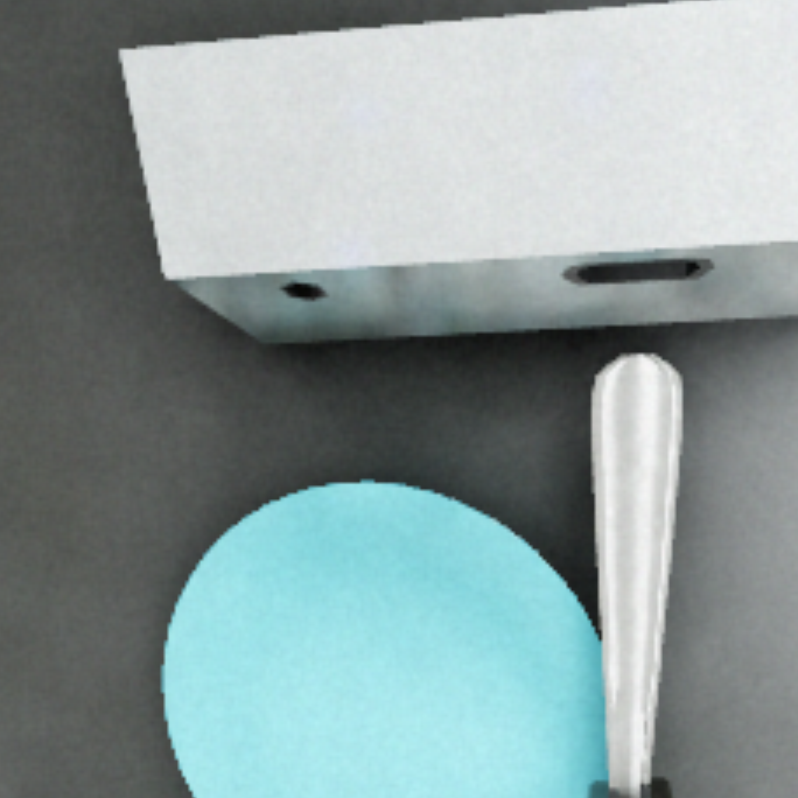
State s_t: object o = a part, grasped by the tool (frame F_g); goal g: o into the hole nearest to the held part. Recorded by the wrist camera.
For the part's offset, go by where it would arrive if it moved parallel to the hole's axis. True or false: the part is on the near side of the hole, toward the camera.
False
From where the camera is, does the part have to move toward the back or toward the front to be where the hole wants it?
front
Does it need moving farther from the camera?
No.
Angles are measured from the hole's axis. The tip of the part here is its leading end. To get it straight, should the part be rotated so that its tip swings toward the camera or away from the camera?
Toward the camera
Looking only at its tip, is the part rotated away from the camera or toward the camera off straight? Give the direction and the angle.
Away from the camera, 5.2°
